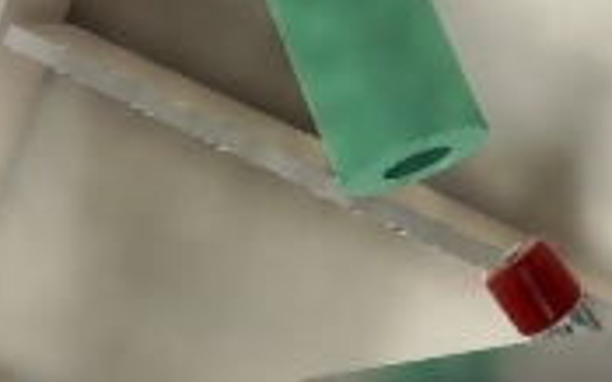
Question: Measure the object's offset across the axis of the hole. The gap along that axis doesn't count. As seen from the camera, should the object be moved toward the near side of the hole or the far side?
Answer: far
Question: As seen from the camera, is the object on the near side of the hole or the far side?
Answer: near
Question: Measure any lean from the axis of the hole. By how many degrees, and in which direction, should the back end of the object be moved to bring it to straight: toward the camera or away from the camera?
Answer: 16.4°, toward the camera
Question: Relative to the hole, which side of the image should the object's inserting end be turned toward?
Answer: Right
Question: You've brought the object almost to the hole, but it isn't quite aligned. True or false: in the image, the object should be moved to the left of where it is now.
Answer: True
